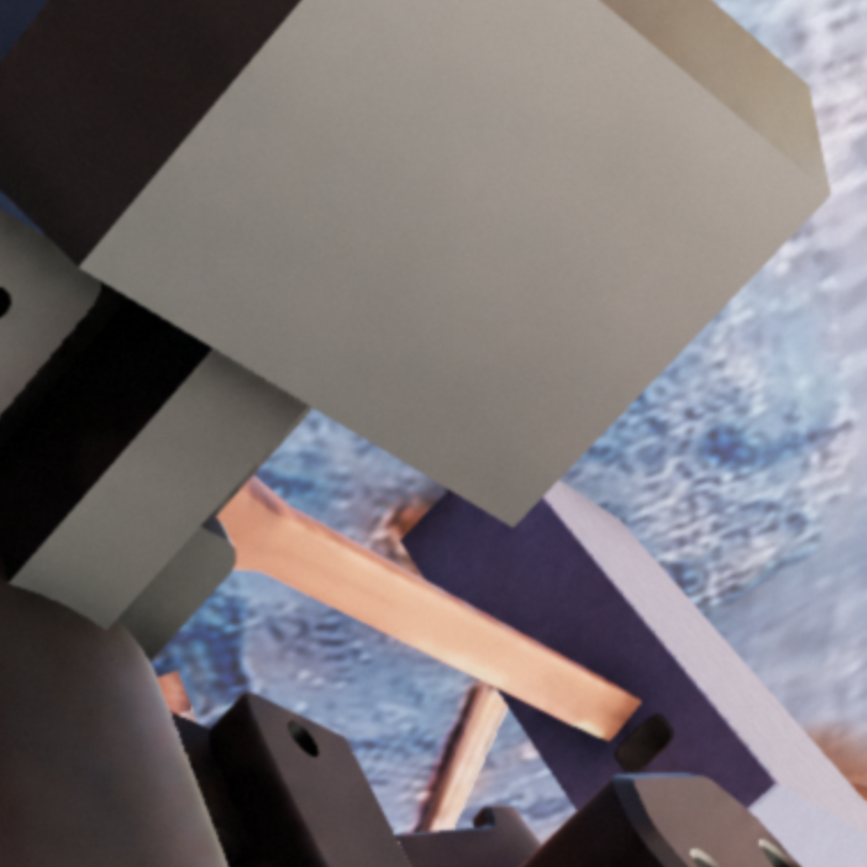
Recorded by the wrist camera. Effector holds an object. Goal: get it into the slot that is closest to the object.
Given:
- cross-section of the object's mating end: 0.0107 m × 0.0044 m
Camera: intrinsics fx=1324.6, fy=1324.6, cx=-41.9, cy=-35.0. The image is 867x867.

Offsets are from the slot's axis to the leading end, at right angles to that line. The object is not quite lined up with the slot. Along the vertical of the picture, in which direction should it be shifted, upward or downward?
Downward
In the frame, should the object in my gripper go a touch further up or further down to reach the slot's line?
down
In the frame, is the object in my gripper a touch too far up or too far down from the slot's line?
up
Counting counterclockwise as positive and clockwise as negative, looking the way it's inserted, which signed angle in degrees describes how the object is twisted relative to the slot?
6°
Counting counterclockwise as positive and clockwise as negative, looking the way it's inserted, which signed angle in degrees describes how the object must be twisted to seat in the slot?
-6°
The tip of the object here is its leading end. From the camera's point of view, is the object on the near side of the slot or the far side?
The far side.
